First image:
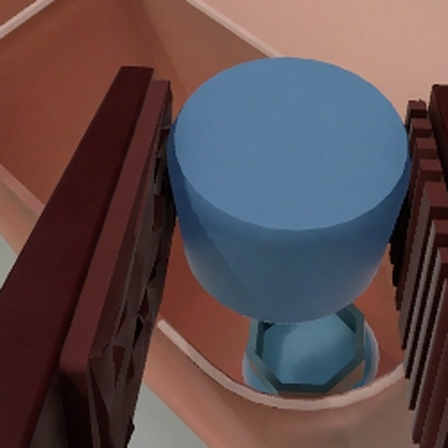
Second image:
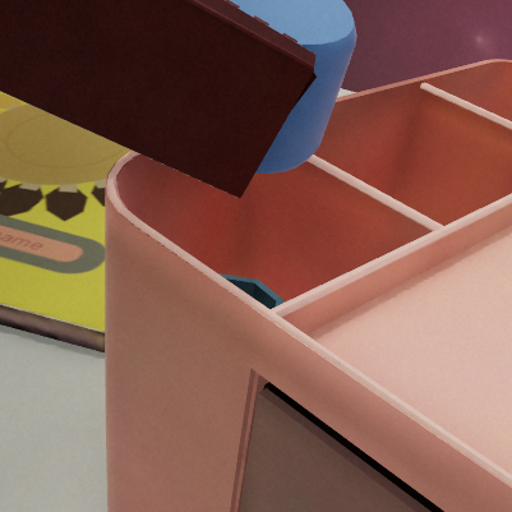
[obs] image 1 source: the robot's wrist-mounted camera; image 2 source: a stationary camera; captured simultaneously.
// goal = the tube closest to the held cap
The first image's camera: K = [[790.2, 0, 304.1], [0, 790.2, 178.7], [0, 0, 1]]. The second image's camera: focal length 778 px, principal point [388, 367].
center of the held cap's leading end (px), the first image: [283, 243]
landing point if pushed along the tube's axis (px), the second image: [225, 301]
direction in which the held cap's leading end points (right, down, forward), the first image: [-0.06, 0.64, 0.77]
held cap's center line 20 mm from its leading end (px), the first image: [291, 141]
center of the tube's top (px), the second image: [228, 304]

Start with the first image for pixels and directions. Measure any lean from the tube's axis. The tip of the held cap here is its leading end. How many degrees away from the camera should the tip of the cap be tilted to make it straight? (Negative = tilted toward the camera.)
5°

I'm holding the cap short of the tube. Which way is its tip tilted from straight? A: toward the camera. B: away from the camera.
A
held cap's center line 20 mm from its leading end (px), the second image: [262, 2]

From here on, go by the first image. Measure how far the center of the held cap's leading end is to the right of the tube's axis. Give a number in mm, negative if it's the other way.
-0.7

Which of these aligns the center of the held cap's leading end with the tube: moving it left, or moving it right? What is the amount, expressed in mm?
right, 0.7 mm
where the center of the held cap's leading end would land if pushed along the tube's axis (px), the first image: [302, 338]

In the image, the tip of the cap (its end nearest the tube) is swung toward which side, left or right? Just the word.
left

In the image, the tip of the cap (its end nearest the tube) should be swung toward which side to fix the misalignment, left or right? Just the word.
right
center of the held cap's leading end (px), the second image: [238, 127]
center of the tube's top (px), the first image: [306, 334]
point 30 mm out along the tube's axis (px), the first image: [290, 251]
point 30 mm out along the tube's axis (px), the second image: [240, 149]

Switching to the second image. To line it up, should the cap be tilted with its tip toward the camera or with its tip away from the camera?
Tilt it 8° with its tip toward the camera.
